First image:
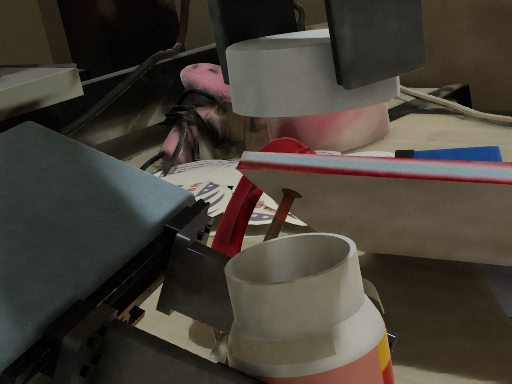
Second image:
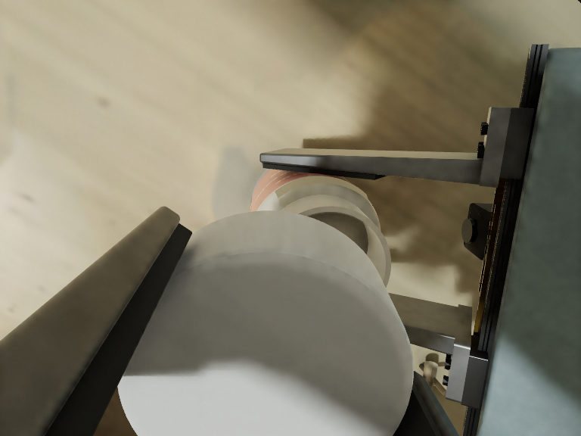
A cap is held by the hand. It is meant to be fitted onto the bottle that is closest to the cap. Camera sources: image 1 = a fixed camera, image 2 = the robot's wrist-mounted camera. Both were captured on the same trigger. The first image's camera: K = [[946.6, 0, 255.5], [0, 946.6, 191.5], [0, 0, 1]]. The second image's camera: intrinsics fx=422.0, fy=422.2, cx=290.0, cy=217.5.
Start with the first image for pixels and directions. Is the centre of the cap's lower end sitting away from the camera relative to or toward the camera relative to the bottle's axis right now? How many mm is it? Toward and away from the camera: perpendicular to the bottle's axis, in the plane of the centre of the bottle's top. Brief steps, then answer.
The first image: leading end at (316,100), bottle at (289,256)
The second image: leading end at (269,324), bottle at (327,269)
Let g be the gap along the axis, d the offset away from the first image's camera, and s the offset to the right in the first image
s ≈ 18.4 mm
In the first image it looks 46.1 mm out along the axis: 0.94 g + 0.34 d - 0.01 s = 46.1
In the second image it looks 5.7 mm out along the axis: 0.41 g + 0.91 d - 0.1 s = 5.7
Solving: g = 55.2 mm, d = -16.6 mm
=> Toward, 16.6 mm
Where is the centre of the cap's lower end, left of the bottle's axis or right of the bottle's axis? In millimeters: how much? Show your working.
Leading end at (316,100), bottle at (289,256)
Gap along the axis ≈ 55.5 mm
Pushed straight on, it lands at (346,263)
Its miss has a component of 54.6 px right
Scale that way ≈ 2.96 px/mm
Offset = 54.6 / 2.96 = 18.4 mm
=> Right, 18.4 mm
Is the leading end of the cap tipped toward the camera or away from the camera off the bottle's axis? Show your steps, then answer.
If it were straight, the cap would be seen about 79° from end-on
It's seen about 81° from end-on
Its tail end leans 81 - 79 = 2° away from the camera, so its leading end points toward the camera
=> Toward
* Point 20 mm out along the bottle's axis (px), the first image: (278,202)
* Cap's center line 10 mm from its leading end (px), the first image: (312,68)
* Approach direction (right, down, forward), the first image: [0.20, 0.94, 0.27]
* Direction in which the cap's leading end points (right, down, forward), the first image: [0.11, 0.96, 0.24]
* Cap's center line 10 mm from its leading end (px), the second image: (267,353)
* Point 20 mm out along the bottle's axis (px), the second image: (338,294)
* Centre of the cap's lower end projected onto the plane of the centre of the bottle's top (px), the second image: (263,243)
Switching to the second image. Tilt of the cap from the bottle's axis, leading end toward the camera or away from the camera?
Toward
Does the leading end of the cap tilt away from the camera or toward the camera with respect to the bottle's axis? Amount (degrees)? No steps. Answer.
Toward, 2°
